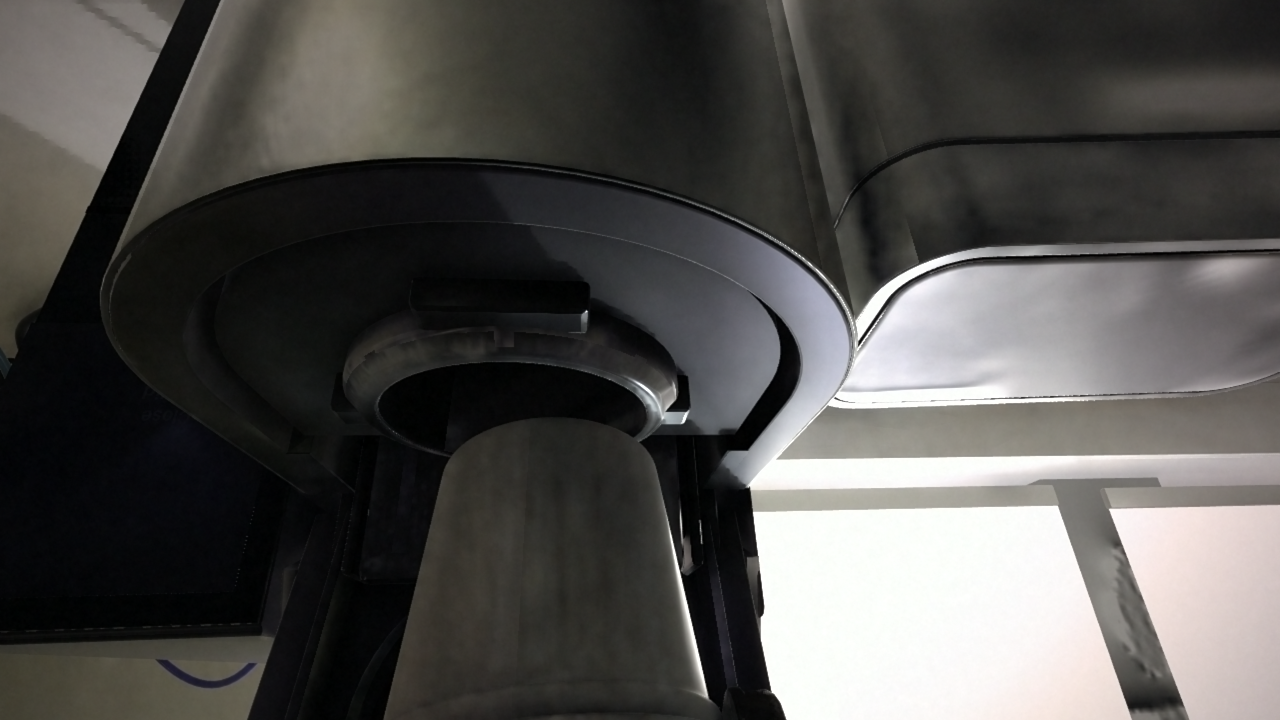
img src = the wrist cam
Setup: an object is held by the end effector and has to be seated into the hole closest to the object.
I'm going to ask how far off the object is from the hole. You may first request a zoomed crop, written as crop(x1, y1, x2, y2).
crop(310, 50, 980, 720)
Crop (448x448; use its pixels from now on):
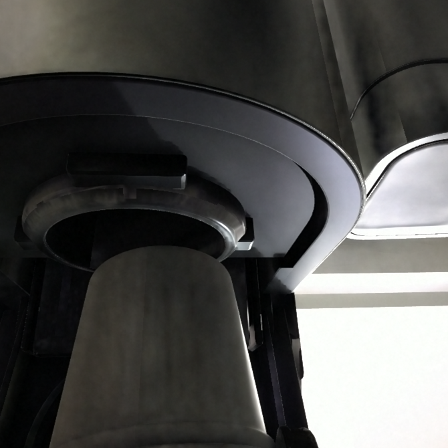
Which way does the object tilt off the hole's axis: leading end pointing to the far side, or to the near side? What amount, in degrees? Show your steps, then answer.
If it were straight, the object would be seen about 74° from end-on
It's seen about 57° from end-on
Its back end leans 74 - 57 = 17° to the near side, so its leading end points to the far side
Answer: 17° to the far side
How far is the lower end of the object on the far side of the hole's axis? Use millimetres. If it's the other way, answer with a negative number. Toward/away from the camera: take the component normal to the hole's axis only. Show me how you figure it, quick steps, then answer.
Leading end at (161, 287), hole at (138, 248)
Gap along the axis ≈ 9.7 mm
Pushed straight in, it lands at (162, 253)
Its miss has a component of 4.7 px to the far side
Scale that way ≈ 1.32 px/mm
Offset = 4.7 / 1.32 = 3.6 mm
Answer: 3.6
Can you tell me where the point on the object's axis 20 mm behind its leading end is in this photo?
(161, 361)
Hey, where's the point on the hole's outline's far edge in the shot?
(139, 274)
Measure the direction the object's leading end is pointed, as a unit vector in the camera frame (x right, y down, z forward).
[-0.10, -0.72, 0.69]
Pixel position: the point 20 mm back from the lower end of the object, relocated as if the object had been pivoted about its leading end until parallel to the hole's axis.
(159, 368)
